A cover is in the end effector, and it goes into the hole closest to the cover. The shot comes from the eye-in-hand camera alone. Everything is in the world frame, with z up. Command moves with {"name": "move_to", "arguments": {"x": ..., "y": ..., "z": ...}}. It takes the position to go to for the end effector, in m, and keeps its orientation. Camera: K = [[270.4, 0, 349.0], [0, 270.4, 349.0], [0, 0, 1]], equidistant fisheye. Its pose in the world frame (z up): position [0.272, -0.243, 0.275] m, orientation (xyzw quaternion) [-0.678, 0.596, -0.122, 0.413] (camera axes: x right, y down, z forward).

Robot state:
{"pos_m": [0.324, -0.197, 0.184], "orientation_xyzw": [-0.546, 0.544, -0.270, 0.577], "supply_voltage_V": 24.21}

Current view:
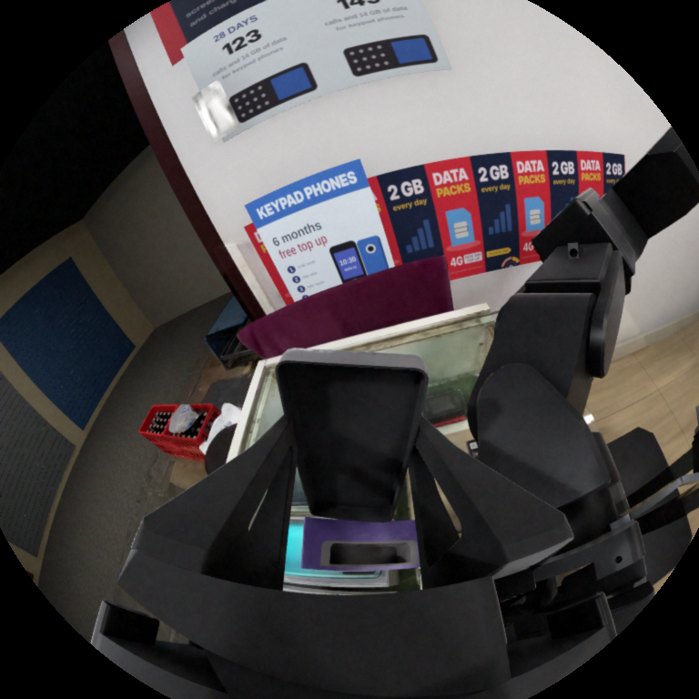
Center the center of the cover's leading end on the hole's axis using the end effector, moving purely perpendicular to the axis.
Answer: {"name": "move_to", "arguments": {"x": 0.304, "y": -0.217, "z": 0.175}}

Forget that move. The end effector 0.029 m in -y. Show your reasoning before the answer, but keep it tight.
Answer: Now at [0.324, -0.197, 0.184]
Move by [0.000, -0.029, 0.000]
x: 0.324 + 0.000 = 0.324
y: -0.197 - 0.029 = -0.226
z: 0.184 + 0.000 = 0.184
Final answer: {"name": "move_to", "arguments": {"x": 0.324, "y": -0.226, "z": 0.184}}

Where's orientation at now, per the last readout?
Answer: [-0.546, 0.544, -0.270, 0.577]
